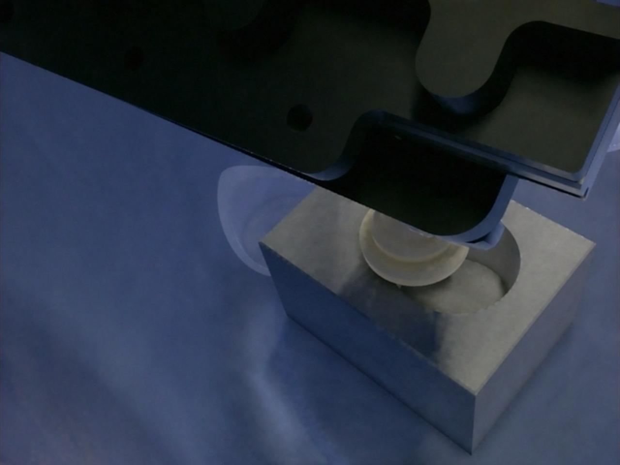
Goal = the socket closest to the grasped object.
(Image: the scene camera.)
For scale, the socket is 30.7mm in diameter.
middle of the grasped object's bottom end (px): (414,240)
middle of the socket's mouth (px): (453,257)
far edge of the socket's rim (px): (450,206)
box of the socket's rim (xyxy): [389, 206, 520, 313]
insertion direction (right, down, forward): [0.17, 0.58, 0.79]
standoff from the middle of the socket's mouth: 3.6 mm
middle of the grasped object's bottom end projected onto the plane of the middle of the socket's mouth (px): (415,249)
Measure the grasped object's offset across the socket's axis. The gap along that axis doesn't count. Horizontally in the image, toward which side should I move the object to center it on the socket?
The right.
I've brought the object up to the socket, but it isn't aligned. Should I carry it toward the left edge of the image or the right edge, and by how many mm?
The right edge, 9.0 mm
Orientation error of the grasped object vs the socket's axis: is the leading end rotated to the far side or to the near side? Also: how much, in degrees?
1 degree to the far side
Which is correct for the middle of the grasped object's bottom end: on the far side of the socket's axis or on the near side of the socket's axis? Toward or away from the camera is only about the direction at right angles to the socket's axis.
far side
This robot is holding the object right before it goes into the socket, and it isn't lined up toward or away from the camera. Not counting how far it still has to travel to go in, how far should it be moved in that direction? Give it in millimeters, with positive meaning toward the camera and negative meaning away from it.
+2.7 mm
